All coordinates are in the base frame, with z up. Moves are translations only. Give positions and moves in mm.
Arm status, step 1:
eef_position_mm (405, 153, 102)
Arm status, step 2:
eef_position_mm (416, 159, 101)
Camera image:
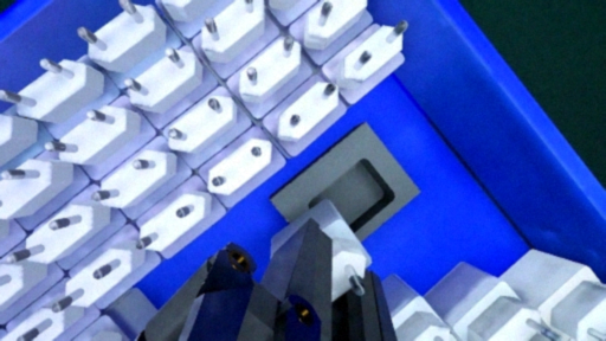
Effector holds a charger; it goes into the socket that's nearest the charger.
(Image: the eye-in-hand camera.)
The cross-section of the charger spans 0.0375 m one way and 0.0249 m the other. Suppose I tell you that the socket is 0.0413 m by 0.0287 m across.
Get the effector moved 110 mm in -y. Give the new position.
(416, 49, 101)
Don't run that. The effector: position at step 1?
(405, 153, 102)
